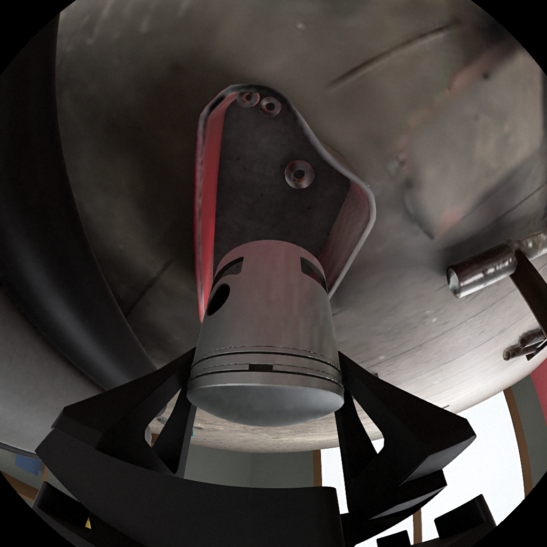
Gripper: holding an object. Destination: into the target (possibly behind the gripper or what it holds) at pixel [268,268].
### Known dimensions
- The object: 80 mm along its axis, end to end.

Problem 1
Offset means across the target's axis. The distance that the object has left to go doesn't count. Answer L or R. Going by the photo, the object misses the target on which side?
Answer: R
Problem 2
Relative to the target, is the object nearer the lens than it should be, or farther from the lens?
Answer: Farther
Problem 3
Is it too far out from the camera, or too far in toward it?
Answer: Too far out from the camera, 10.8 mm.
